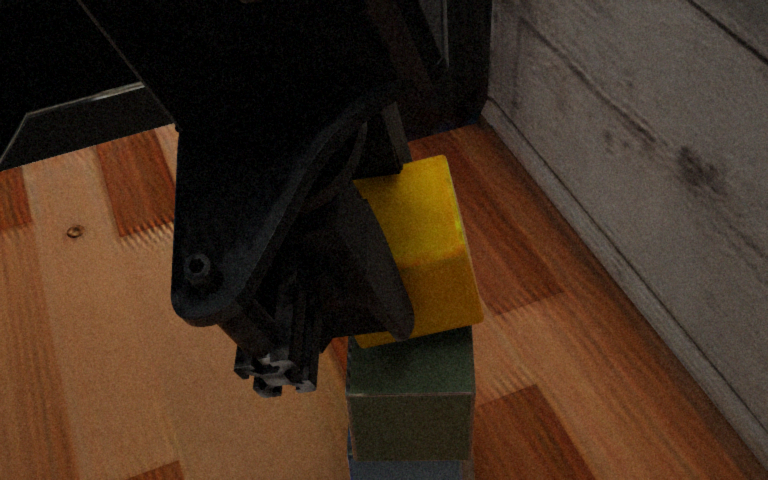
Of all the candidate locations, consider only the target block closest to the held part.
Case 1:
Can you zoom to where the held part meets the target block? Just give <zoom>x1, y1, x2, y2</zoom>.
<zoom>290, 170, 600, 480</zoom>
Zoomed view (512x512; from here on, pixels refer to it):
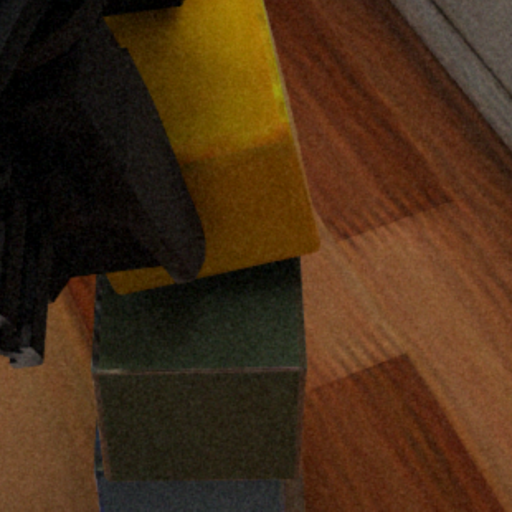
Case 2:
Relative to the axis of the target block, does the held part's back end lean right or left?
Left
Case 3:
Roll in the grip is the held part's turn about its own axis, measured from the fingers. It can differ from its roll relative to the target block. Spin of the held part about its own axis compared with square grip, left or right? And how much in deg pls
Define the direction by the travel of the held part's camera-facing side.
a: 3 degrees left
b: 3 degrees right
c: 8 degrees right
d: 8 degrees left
c
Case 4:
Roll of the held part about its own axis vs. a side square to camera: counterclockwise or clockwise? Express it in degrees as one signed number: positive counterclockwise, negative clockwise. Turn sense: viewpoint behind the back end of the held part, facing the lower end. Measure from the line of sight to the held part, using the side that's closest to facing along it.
-9
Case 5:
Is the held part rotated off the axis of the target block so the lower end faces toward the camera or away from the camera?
Away
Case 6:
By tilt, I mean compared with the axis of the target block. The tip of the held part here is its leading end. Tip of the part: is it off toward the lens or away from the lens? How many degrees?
Away from the lens, 7°
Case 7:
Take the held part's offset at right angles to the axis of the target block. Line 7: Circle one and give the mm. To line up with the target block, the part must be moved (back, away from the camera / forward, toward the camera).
Forward, toward the camera, 11.1 mm
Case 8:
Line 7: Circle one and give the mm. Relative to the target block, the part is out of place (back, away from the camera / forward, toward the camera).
Back, away from the camera, 11.1 mm
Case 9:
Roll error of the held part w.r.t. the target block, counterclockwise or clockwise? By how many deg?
Counterclockwise, 7 degrees
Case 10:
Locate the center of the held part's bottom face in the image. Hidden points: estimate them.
(206,195)
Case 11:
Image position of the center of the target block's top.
(198,282)
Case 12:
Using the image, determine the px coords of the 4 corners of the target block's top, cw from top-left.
(98,202), (298,199), (309,371), (88,373)
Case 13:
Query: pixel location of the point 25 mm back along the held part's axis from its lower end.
(168,93)
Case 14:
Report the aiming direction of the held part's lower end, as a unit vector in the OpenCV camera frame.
[0.22, 0.57, 0.79]
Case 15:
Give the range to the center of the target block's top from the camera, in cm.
20.6 cm
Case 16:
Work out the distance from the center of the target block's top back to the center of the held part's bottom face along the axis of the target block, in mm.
5.9 mm
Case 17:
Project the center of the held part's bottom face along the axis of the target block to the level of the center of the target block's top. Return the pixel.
(206,221)
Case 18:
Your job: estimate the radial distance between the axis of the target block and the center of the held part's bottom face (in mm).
11.2 mm
